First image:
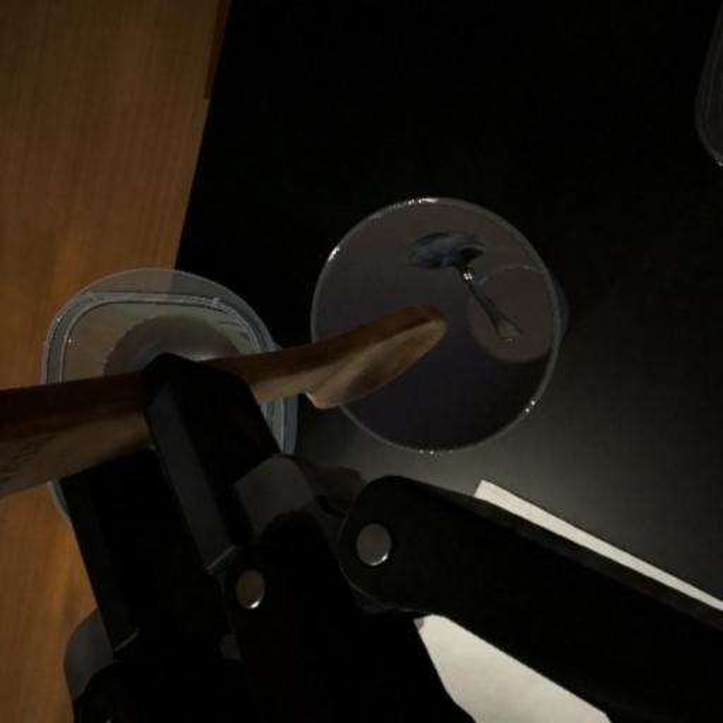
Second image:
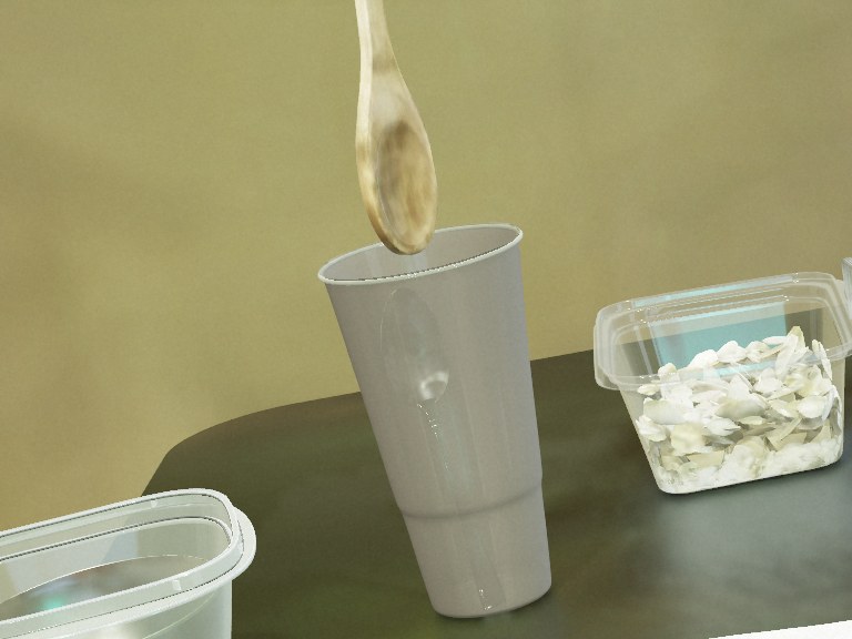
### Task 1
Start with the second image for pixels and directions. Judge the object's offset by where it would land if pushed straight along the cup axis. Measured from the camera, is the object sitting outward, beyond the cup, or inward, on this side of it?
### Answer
Inward
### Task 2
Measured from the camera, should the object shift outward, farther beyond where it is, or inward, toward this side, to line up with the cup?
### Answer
Outward
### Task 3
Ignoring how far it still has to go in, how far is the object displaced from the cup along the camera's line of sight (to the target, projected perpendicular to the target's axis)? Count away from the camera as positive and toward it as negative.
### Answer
-10 mm
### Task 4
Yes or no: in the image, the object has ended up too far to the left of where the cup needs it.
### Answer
Yes
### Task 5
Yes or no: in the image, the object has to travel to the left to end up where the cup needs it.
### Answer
No
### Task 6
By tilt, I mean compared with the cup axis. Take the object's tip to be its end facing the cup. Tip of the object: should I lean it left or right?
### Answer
Right.
